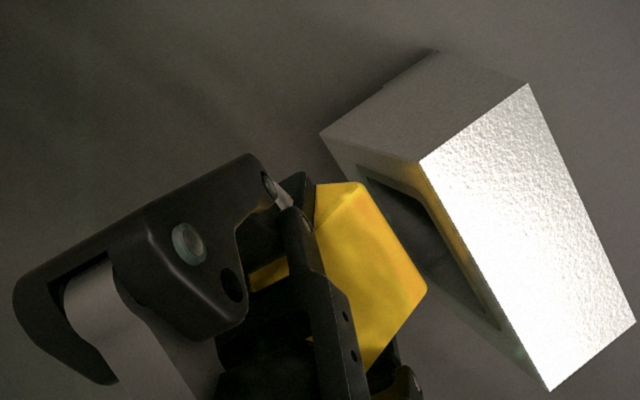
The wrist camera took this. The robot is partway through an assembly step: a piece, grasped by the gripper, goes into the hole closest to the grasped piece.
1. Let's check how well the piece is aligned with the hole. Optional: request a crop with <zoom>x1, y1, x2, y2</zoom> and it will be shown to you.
<zoom>270, 40, 630, 400</zoom>
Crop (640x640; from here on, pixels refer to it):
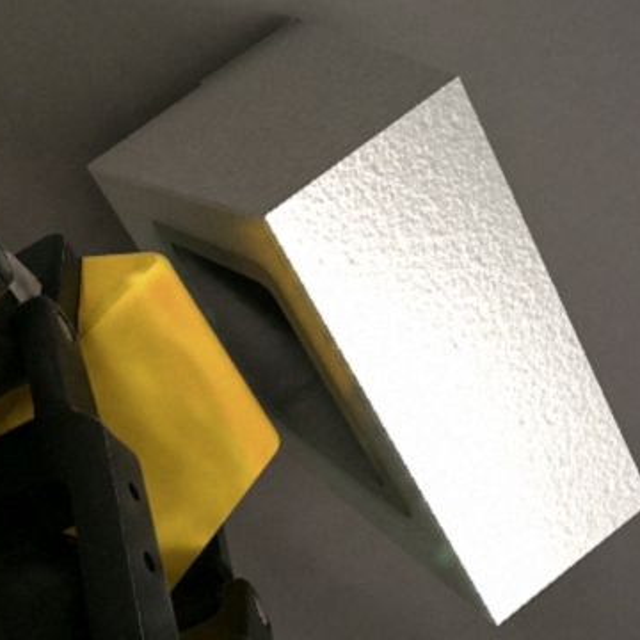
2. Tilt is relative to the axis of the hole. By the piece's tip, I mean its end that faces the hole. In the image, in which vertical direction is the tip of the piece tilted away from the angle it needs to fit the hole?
Up
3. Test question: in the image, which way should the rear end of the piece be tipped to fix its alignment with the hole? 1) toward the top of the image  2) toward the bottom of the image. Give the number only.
1
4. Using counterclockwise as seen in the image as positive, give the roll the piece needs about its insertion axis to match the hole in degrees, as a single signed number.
2
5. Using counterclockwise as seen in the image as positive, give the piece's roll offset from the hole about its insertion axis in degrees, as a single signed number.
-2
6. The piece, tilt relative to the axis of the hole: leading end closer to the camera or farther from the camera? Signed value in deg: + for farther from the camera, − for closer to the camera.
20
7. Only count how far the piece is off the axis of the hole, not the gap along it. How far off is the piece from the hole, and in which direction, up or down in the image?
17.1 mm up
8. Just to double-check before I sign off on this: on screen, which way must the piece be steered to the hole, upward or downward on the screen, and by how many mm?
Downward, 17.1 mm
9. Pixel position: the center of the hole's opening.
(268, 355)
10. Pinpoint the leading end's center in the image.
(149, 343)
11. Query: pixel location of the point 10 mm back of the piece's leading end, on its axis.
(120, 374)
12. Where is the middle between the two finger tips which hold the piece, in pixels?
(94, 375)
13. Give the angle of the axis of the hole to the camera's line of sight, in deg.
78
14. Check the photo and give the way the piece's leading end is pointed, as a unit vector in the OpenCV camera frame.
[0.64, -0.63, 0.44]
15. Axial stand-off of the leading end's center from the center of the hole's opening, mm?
19.6 mm
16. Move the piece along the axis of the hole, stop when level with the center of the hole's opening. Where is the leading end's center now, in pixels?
(222, 289)
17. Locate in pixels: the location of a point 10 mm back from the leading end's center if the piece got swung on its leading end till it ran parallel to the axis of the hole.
(111, 370)
